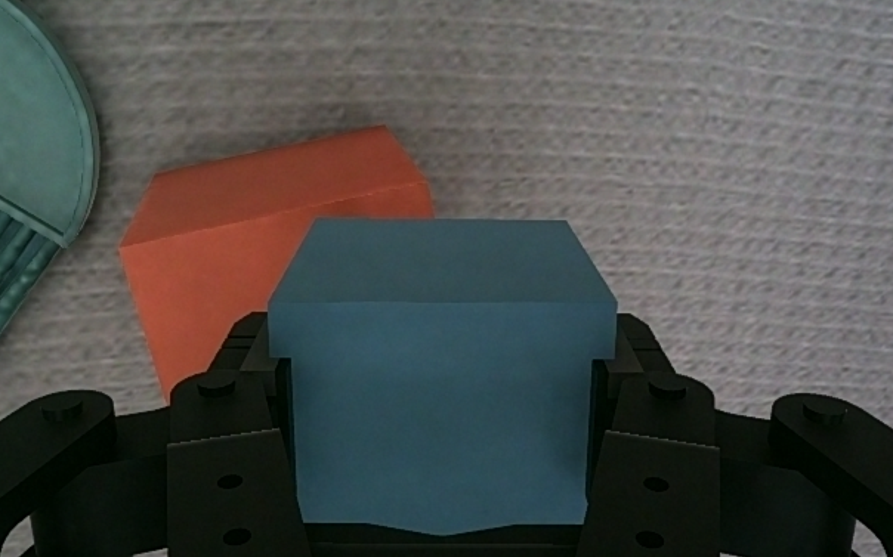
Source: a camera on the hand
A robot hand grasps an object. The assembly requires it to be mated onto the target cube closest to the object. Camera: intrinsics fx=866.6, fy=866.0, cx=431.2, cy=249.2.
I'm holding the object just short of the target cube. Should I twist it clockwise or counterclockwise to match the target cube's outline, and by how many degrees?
Counterclockwise, 10 degrees.

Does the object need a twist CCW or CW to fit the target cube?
It needs a 10° twist CCW.

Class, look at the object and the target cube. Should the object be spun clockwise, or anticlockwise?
anticlockwise

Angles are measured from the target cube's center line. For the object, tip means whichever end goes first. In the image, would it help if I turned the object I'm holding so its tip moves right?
No

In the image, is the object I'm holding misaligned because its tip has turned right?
Yes

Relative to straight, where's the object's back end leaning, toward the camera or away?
It's leaning toward the camera.

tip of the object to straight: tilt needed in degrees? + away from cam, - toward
-6°

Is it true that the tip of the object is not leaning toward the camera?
Yes

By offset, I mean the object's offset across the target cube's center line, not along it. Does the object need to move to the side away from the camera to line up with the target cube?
Yes

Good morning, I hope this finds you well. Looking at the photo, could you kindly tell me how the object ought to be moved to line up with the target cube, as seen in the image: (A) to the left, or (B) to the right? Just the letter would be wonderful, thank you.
A

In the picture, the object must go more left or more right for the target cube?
More left
